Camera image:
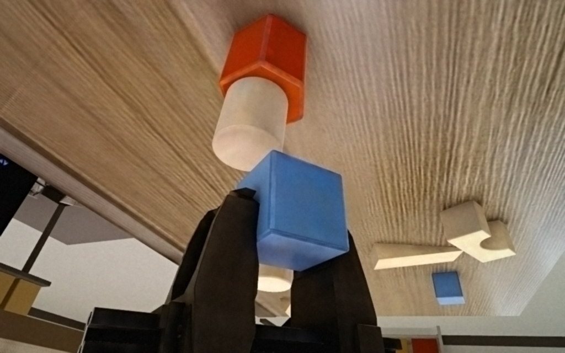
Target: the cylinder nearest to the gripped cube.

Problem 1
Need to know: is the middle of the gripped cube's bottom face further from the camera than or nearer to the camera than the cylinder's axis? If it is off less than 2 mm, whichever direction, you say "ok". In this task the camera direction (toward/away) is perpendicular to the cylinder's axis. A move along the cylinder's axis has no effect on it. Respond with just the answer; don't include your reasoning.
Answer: Nearer
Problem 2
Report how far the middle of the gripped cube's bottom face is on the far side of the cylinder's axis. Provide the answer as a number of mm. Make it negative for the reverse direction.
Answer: -6
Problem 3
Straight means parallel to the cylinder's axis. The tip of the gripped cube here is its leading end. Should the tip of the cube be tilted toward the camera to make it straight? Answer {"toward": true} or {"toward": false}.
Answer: {"toward": false}
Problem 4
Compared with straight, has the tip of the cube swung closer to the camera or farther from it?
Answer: closer
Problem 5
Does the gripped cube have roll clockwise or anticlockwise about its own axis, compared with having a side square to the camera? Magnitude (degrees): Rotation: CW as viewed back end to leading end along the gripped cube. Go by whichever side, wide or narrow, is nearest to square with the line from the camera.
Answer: Clockwise, 33°
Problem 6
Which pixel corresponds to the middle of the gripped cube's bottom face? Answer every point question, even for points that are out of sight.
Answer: (287, 179)
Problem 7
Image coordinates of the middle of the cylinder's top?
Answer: (247, 151)
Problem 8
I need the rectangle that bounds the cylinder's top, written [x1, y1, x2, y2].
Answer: [211, 126, 281, 172]
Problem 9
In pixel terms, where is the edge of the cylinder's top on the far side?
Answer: (245, 172)
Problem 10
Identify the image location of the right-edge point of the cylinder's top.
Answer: (282, 156)
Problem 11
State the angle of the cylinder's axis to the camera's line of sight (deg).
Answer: 50°
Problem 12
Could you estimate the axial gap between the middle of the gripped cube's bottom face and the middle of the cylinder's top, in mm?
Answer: 15 mm
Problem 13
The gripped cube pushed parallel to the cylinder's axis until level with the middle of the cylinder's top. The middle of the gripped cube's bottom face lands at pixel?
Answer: (290, 148)
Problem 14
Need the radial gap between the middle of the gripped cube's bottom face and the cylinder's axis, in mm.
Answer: 18 mm
